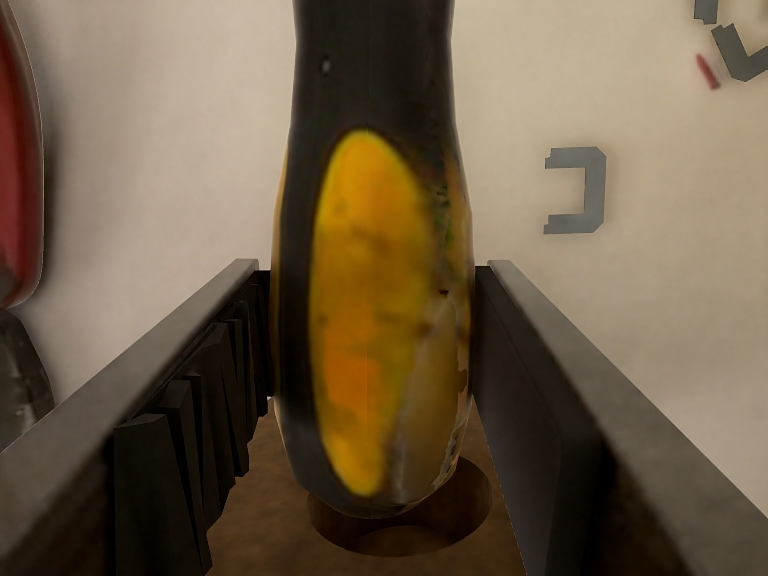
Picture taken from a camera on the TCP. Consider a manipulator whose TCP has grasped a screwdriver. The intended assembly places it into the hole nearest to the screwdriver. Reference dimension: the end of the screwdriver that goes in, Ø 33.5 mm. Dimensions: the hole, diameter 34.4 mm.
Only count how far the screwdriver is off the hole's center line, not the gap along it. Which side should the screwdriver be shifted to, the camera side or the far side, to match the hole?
The far side, 4 mm.
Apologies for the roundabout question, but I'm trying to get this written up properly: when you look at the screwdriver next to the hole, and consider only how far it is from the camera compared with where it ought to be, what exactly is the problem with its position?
It's too close to the camera
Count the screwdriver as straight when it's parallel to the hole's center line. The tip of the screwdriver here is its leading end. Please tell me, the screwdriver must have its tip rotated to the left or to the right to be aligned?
To the right.
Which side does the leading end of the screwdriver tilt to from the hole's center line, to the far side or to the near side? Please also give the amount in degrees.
0.9° to the near side
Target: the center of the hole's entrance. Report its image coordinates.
(399,491)
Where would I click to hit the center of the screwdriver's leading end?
(372,493)
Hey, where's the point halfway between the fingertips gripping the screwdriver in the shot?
(372,316)
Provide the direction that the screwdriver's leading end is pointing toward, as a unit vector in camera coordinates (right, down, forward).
[-0.02, 0.99, 0.16]
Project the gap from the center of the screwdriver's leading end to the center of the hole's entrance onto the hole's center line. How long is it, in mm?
2 mm
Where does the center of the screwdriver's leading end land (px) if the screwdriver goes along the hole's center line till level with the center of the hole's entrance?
(373,505)
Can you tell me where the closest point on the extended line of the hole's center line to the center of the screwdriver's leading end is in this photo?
(398,479)
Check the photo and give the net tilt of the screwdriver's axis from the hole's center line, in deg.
4.9
